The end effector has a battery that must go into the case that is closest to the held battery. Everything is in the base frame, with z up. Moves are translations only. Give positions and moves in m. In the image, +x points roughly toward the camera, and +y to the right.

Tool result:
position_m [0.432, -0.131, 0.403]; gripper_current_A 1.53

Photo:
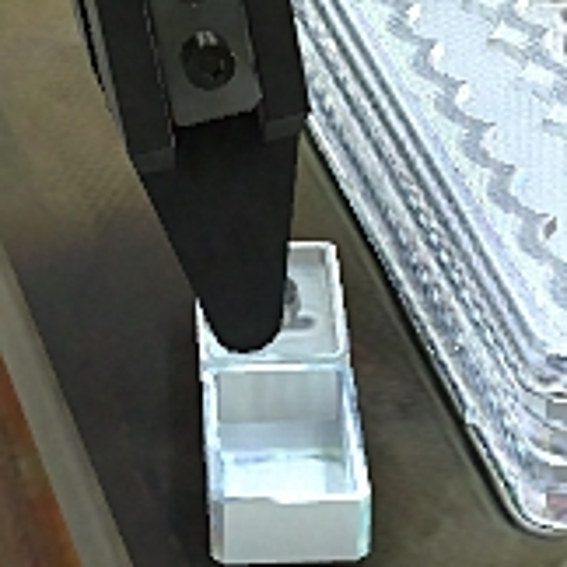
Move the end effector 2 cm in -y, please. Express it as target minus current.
[0.000, -0.020, 0.000]
